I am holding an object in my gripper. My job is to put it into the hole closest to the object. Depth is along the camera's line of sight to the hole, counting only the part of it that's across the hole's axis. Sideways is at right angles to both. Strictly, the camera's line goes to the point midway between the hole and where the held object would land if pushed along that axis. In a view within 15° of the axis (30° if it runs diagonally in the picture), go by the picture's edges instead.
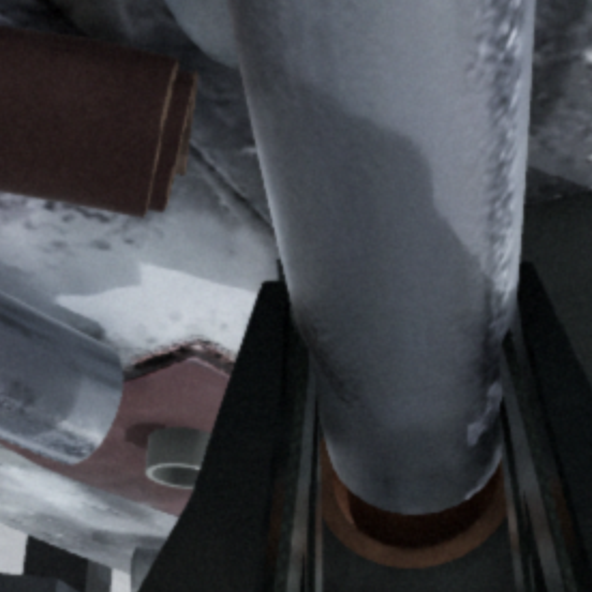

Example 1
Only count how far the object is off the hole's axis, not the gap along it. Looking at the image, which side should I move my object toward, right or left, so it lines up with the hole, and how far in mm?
Left, 2.4 mm
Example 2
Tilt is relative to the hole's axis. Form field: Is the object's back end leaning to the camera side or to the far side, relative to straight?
The back end leans 2° to the far side.
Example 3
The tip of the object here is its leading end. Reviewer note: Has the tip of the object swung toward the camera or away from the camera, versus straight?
The tip has swung 2° toward the camera.
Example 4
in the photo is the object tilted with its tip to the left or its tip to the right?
left
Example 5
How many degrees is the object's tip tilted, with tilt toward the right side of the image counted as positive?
-9°
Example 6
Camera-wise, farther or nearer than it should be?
Nearer
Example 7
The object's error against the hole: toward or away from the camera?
Toward
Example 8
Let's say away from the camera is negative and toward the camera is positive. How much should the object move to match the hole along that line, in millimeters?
-1.2 mm
